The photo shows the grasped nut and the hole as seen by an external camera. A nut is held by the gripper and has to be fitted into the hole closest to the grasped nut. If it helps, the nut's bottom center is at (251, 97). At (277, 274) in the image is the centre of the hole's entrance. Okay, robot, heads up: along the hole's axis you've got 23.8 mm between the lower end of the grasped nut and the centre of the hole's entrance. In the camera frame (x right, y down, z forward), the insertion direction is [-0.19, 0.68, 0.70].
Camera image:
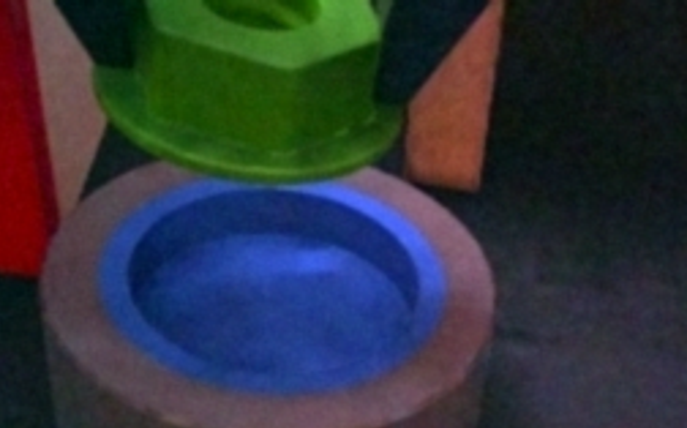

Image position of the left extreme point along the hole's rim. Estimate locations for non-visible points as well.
(128, 267)

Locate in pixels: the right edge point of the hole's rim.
(419, 281)

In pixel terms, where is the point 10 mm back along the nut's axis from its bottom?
(258, 18)

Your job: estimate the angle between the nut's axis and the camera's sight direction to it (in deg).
57

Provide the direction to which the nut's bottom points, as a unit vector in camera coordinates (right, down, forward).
[-0.25, 0.68, 0.68]

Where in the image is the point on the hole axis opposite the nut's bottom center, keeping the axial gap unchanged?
(282, 114)

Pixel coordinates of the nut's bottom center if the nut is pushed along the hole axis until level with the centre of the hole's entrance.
(249, 258)

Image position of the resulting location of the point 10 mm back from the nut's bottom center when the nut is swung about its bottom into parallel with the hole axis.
(252, 18)

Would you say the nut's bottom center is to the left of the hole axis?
yes

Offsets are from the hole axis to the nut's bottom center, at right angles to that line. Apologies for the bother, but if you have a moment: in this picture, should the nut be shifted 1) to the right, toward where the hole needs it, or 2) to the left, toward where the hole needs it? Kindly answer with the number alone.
1

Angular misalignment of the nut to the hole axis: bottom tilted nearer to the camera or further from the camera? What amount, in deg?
0 degrees

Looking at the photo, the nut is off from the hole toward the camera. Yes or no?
No

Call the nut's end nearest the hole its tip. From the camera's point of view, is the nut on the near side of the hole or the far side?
The far side.

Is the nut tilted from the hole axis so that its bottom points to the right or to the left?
left
